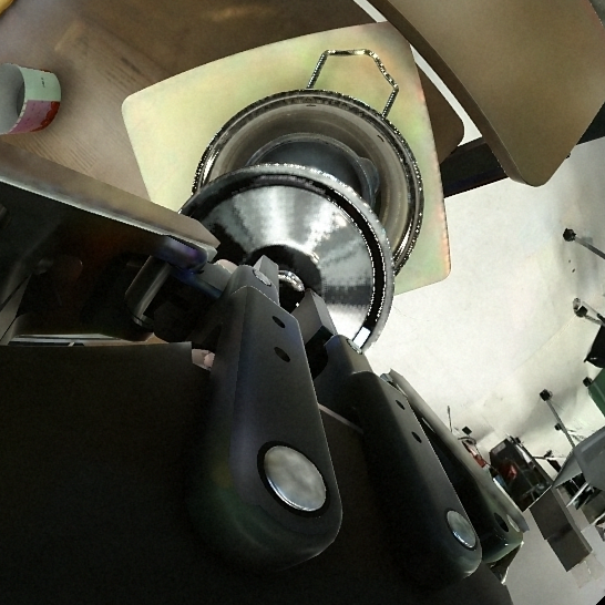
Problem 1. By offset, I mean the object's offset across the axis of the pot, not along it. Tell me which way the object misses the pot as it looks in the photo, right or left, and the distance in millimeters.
Left, 18 millimeters
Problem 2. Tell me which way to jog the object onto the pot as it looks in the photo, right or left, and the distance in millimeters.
Right, 18 millimeters
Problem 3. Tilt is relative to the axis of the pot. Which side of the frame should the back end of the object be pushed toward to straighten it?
Left
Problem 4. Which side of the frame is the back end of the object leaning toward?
Right
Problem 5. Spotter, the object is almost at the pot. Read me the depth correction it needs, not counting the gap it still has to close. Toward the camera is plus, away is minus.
+25 mm
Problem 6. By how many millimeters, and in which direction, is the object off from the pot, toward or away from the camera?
25 mm away from the camera
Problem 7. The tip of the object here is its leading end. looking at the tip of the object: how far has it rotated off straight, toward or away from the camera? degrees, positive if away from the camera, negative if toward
+13°
